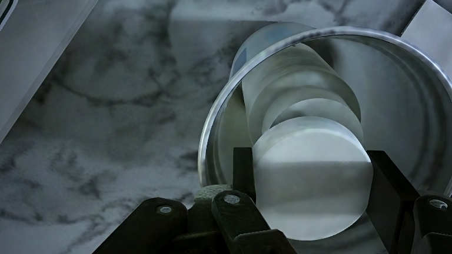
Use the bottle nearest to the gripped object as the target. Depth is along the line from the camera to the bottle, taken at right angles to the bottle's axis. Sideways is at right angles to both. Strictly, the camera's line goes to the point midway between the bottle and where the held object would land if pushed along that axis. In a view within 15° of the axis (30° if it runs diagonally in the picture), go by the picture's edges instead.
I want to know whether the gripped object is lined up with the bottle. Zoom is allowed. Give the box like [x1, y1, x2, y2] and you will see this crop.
[200, 20, 420, 240]
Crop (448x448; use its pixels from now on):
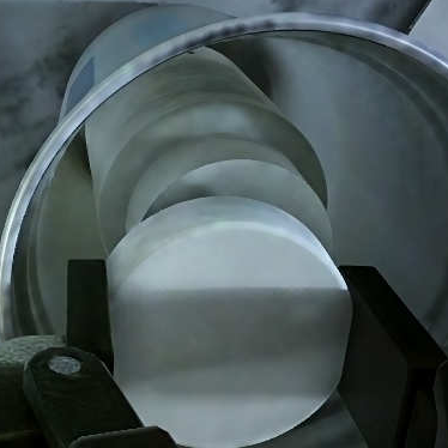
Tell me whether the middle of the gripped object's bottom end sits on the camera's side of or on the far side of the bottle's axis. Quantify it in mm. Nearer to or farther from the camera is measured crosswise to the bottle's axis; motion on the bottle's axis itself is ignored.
far side, 3 mm
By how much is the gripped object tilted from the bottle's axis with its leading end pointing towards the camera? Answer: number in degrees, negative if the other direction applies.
0
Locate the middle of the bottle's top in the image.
(232, 254)
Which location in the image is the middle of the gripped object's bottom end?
(213, 309)
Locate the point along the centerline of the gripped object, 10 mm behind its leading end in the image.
(223, 335)
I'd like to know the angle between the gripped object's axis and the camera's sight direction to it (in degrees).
29°
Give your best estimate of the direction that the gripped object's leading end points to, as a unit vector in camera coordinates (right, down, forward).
[0.00, -0.37, 0.93]
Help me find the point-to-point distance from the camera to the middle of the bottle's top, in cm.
18.2 cm
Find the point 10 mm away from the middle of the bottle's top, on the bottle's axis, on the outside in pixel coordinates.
(243, 275)
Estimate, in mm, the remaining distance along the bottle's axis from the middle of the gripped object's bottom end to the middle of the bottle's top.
13 mm
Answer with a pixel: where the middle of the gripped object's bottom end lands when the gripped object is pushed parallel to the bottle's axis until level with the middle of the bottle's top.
(202, 279)
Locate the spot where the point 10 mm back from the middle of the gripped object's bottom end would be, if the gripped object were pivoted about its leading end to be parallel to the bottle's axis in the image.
(223, 335)
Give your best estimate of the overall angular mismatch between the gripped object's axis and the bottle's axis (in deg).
0°
